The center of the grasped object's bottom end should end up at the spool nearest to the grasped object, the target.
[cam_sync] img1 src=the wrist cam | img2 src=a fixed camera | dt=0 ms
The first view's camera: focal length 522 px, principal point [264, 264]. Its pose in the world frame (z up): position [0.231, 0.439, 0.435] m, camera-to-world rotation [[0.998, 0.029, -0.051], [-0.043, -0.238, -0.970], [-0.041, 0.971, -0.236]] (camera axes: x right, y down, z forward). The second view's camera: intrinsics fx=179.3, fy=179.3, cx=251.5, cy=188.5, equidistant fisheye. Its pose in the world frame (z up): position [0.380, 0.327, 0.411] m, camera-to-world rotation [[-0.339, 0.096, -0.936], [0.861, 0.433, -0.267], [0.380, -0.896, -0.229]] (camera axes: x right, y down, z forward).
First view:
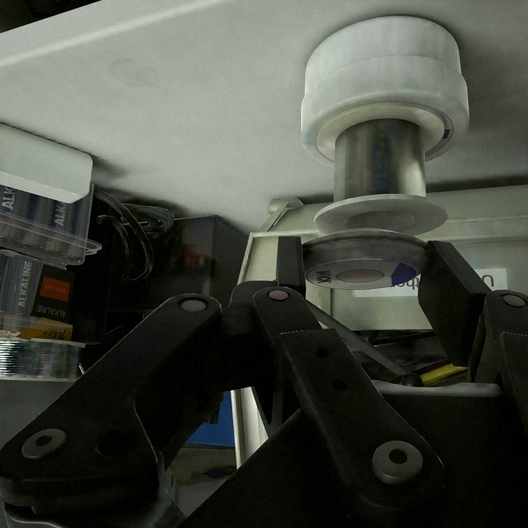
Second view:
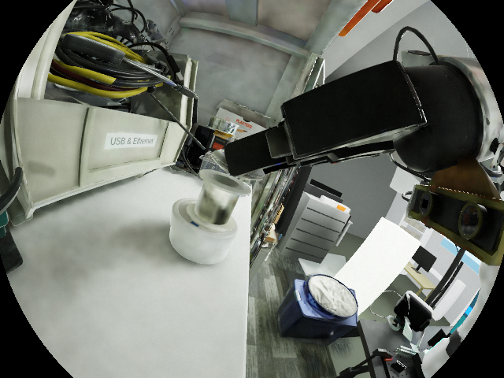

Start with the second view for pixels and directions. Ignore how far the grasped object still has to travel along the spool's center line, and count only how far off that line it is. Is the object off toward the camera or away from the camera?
away from the camera
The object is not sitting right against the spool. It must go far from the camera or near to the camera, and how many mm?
Near to the camera, by 5 mm.
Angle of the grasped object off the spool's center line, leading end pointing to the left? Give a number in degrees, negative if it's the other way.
3
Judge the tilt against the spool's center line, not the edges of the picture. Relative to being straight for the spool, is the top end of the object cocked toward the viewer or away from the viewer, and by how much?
Toward the viewer, 3°
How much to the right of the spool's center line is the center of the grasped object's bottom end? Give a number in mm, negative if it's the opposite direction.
5
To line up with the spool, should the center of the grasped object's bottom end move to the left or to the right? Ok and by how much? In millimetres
5 mm left
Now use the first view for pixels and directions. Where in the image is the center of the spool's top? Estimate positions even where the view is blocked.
[379, 222]
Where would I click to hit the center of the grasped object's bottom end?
[359, 242]
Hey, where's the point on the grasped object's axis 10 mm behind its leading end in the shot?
[361, 272]
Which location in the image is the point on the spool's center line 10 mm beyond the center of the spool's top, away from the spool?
[379, 251]
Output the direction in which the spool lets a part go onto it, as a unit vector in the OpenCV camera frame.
[0.04, -0.97, 0.24]
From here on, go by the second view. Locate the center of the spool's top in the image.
[225, 180]
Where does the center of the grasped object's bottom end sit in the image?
[235, 171]
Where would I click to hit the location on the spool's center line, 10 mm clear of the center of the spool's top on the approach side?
[230, 168]
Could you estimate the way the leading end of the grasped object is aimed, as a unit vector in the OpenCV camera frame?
[-0.43, 0.86, 0.27]
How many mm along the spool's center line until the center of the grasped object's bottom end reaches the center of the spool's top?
8 mm
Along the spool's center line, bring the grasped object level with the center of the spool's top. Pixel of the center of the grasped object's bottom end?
[231, 180]
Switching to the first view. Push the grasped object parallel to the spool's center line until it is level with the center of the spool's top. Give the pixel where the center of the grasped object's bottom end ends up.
[359, 220]
